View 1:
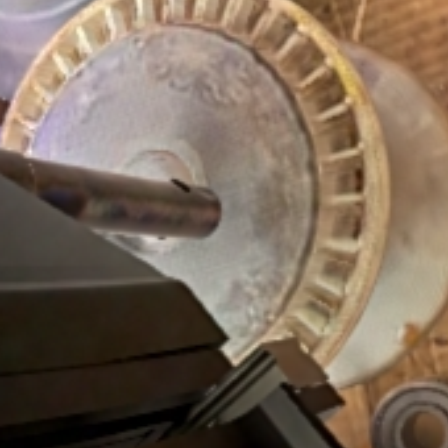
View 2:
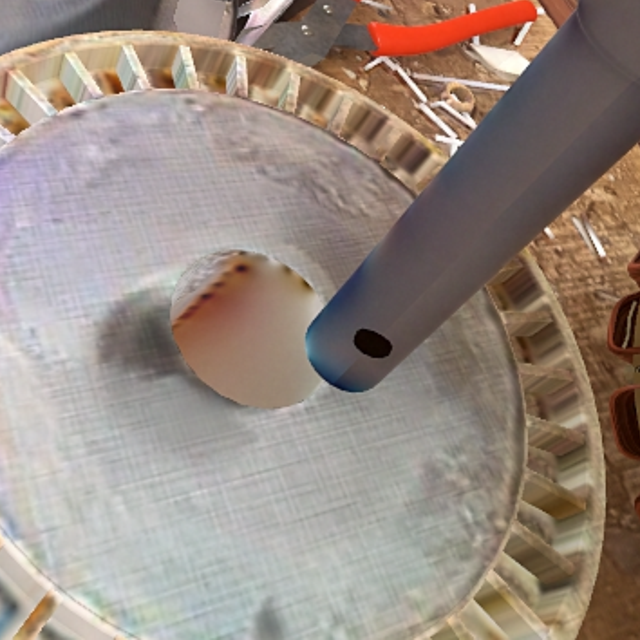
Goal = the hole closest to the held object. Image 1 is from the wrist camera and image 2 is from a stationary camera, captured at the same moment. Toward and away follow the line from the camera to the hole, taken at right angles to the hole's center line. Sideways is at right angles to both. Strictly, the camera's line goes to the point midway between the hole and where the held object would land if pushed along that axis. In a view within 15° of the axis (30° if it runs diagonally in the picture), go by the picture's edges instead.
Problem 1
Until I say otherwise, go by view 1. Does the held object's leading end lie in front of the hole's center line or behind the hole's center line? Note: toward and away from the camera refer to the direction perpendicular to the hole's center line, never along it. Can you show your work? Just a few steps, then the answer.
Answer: View 1: leading end at (199, 212), hole at (153, 200)
View 2: leading end at (344, 352), hole at (254, 325)
Let g be the gap along the axis, d the offset away from view 1's camera, and s the offset downward in view 1
s ≈ 2.1 mm
In view 1 it looks -12.1 mm out along the axis: 0.59 g + 0.81 d - 0.01 s = -12.1
In view 2 it looks 5.5 mm out along the axis: 0.59 g - 0.45 d - 0.67 s = 5.5
Solving: g = 0.2 mm, d = -15.1 mm
So: In front
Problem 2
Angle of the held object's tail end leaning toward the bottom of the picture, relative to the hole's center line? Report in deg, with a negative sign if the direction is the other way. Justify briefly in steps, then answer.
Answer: Leading end at (199, 212)
50 mm back along its center line: (69, 197)
If it were straight, that would be at (71, 199)
The difference has a component of 2.2 px toward the top of the picture
At about 4.66 px/mm, that's 2.2 / 4.66 = 0.5 mm
Its tail end leans asin(0.5 / 50) = 1° that way, so its leading end points toward the bottom of the picture
So: -1
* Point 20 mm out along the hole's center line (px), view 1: (106, 194)
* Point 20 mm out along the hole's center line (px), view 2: (308, 257)
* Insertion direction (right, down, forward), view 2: [-0.34, 0.57, 0.75]
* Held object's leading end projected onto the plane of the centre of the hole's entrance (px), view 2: (344, 353)
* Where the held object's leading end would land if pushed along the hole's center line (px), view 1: (200, 212)
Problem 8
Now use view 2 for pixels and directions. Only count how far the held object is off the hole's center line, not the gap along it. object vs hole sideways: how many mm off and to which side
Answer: 13.1 mm, right
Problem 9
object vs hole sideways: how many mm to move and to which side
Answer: 13.1 mm, left
